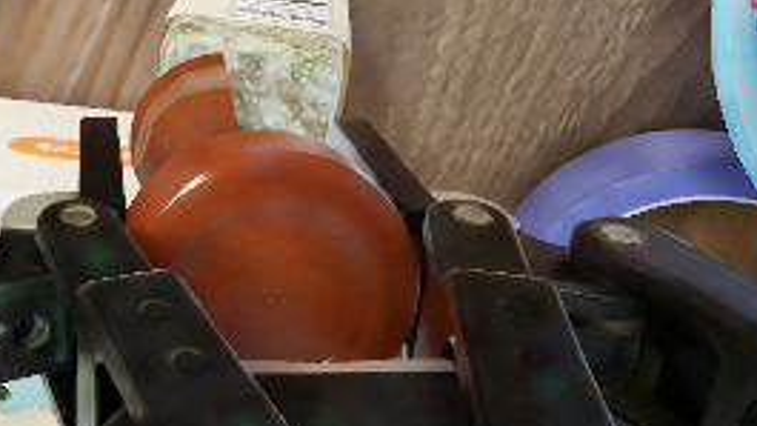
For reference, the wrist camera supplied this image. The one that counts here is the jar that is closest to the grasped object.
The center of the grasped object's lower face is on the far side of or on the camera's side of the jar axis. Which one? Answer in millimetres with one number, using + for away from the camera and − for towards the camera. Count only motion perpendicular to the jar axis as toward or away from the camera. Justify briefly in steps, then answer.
Leading end at [252, 264], jar at [227, 171]
Gap along the axis ≈ 36.3 mm
Pushed straight on, it lands at [267, 162]
Its miss has a component of 17.1 px towards the camera
Scale that way ≈ 4.57 px/mm
Offset = 17.1 / 4.57 = 3.7 mm
Answer: -3.7

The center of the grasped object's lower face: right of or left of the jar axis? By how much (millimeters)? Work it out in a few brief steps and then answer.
Leading end at [252, 264], jar at [227, 171]
Gap along the axis ≈ 36.3 mm
Pushed straight on, it lands at [267, 162]
Its miss has a component of 37.7 px right
Scale that way ≈ 5.2 px/mm
Offset = 37.7 / 5.2 = 7.2 mm
Answer: right, 7.2 mm

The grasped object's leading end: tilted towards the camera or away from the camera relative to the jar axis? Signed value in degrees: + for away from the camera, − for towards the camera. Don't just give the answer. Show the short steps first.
Leading end at [252, 264]
10 mm back along its center line: [266, 293]
If it were straight, that would be at [247, 301]
The difference has a component of 10.2 px towards the camera
At about 5.69 px/mm, that's 10.2 / 5.69 = 1.8 mm
Its rear end leans asin(1.8 / 10) = 10° that way, so its leading end points away from the camera
Answer: 10
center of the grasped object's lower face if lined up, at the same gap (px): [203, 274]
